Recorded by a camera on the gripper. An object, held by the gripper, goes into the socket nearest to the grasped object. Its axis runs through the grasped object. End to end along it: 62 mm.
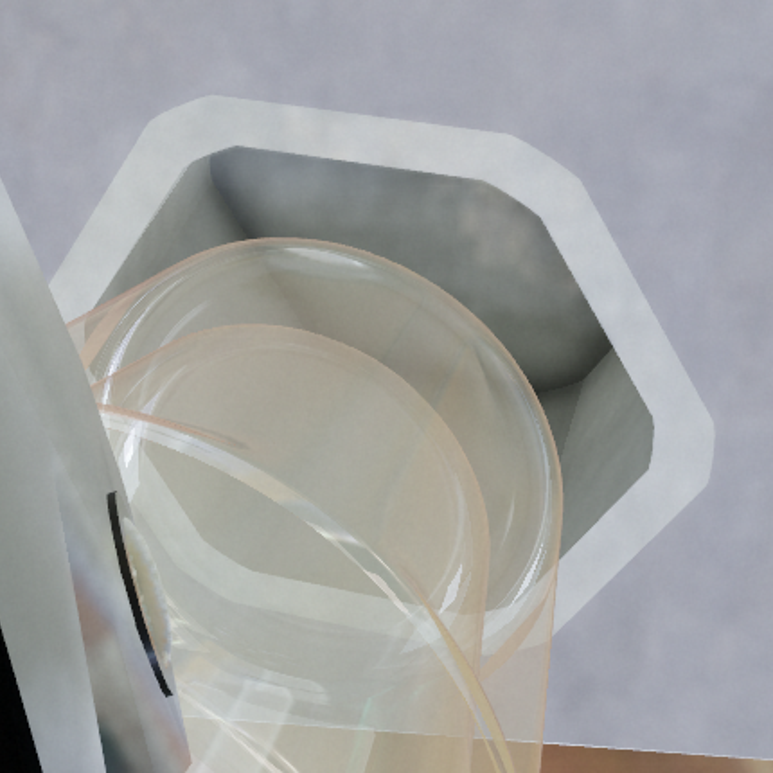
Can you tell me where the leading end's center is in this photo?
(320, 460)

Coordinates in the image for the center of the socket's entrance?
(356, 392)

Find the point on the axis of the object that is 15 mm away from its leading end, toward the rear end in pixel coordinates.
(252, 562)

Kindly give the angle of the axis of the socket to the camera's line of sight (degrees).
39.8

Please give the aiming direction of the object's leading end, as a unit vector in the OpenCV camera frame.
[0.35, -0.34, 0.88]

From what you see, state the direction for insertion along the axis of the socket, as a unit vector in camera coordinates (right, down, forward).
[0.32, -0.51, 0.80]

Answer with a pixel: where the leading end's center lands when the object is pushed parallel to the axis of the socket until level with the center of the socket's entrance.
(365, 362)

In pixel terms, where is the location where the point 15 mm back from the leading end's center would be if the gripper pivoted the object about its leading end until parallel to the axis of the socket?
(257, 598)

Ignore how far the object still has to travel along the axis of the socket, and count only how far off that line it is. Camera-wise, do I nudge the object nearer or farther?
farther

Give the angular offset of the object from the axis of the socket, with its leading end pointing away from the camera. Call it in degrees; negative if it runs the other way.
9.7

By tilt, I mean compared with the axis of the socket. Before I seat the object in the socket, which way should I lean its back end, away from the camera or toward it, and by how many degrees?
Away from the camera, by 9.7 degrees.

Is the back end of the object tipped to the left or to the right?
left
